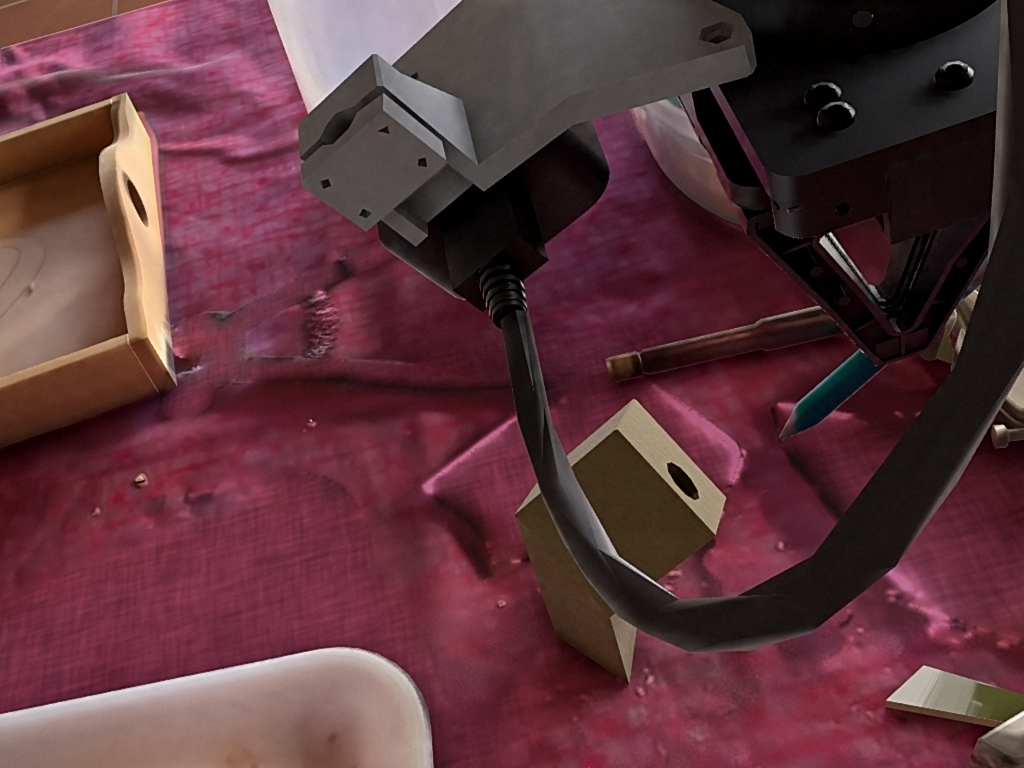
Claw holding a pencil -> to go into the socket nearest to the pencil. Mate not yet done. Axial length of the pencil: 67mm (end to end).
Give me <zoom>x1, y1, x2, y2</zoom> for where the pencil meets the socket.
<zoom>630, 310, 960, 640</zoom>
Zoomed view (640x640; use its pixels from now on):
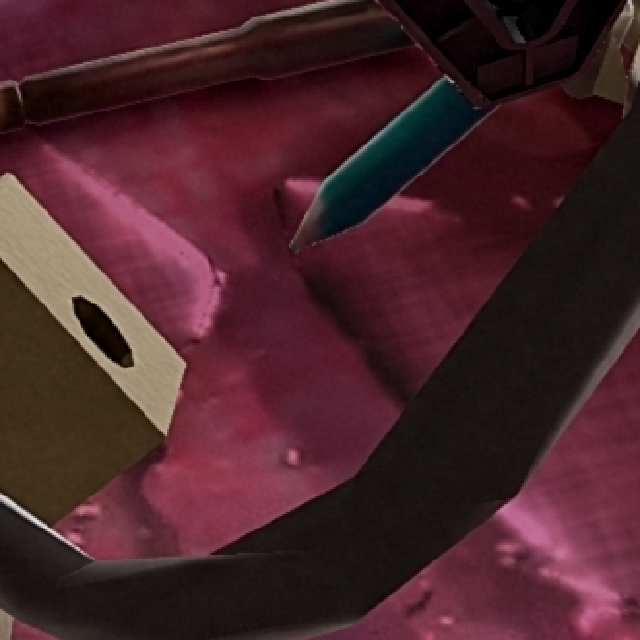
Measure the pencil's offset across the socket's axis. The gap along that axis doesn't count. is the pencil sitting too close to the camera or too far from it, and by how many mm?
too close to the camera, 3 mm
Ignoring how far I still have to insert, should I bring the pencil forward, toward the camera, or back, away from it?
I should bring it back.
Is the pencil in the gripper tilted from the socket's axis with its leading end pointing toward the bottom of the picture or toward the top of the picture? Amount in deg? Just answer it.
down, 2 degrees
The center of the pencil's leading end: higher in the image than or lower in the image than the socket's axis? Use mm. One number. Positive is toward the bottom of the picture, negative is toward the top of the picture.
7
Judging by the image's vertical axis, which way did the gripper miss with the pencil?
Down
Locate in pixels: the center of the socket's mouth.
[102, 331]
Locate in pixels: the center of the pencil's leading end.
[291, 249]
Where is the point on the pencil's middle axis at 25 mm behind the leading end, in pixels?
[437, 123]
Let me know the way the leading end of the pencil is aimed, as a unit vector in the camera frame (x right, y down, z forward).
[-0.63, 0.65, 0.42]
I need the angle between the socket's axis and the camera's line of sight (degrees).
71 degrees
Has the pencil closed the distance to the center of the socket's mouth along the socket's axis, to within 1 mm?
no
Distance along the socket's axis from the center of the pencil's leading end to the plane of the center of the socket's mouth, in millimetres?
28 mm
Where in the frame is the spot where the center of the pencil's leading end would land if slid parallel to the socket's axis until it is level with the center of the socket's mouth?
[129, 377]
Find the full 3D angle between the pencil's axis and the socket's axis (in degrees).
4 degrees
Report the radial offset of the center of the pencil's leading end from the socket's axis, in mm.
8 mm
